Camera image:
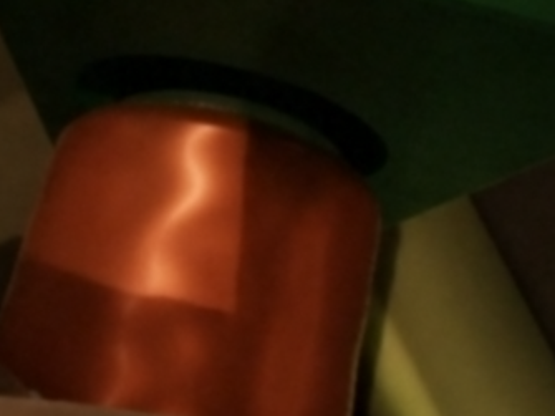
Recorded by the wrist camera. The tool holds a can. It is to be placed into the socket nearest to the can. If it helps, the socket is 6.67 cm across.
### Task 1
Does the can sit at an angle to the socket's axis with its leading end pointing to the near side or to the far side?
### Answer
Far side
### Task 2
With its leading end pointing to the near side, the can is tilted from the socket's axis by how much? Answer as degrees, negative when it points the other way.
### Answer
-5
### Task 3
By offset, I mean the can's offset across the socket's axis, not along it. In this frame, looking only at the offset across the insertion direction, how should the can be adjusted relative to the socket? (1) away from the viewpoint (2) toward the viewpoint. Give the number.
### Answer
1
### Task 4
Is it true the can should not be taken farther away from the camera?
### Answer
No
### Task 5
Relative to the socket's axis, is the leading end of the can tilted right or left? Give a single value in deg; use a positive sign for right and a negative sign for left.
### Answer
-1
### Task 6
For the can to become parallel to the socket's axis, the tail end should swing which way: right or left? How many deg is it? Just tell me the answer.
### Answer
Left, 1°
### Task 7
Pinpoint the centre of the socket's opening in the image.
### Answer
[225, 129]
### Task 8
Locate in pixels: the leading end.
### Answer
[224, 145]
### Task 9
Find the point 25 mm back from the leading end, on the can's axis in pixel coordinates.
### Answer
[195, 262]
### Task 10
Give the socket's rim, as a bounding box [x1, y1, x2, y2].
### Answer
[73, 54, 388, 182]
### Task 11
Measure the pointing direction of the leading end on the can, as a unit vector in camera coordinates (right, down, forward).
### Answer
[0.25, -0.92, 0.31]
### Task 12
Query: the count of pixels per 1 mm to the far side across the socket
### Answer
1.5
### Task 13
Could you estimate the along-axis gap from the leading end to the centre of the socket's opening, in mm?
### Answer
4 mm
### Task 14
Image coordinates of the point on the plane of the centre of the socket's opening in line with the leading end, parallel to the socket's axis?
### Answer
[229, 126]
